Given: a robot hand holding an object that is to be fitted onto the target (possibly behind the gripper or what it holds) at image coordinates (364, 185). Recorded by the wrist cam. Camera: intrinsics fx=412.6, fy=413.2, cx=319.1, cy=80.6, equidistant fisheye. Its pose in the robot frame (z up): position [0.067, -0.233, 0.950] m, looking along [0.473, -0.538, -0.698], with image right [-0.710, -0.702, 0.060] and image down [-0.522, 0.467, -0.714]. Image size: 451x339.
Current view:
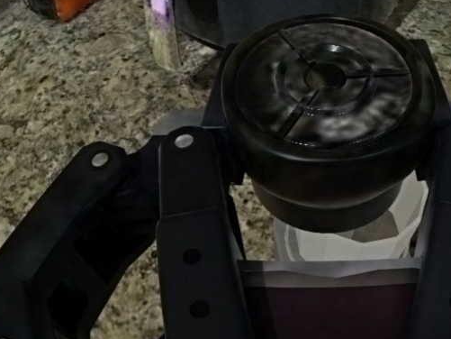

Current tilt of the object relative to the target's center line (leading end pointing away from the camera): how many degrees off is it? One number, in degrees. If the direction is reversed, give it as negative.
1.4
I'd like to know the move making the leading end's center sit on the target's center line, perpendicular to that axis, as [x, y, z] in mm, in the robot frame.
[-11.3, -5.5, 0.0]
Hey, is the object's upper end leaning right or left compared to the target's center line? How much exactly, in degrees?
Left, 4.4 deg
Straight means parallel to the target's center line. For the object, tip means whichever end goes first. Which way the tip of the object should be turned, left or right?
It should be turned to the left.
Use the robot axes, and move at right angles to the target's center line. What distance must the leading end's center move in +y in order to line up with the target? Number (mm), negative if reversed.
-6
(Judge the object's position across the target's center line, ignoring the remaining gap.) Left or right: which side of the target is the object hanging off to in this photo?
left
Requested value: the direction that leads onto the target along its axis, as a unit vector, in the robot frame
[0.00, 0.00, -1.00]
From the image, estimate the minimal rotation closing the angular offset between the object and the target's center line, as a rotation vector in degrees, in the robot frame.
[4, -3, 0]
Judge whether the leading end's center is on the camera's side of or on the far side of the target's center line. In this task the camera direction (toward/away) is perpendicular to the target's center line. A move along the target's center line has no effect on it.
Far side
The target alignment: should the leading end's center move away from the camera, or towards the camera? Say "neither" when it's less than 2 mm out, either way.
neither
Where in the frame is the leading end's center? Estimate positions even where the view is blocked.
(326, 166)
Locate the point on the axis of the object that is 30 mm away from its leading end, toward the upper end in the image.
(325, 99)
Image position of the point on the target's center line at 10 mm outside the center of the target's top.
(369, 168)
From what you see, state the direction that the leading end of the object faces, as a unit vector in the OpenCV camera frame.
[0.02, 0.71, 0.70]
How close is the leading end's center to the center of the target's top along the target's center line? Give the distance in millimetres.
4 mm
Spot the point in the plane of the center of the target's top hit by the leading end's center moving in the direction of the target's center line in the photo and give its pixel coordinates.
(325, 174)
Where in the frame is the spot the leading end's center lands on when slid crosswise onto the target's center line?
(366, 178)
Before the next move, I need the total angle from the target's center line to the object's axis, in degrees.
4.6 deg
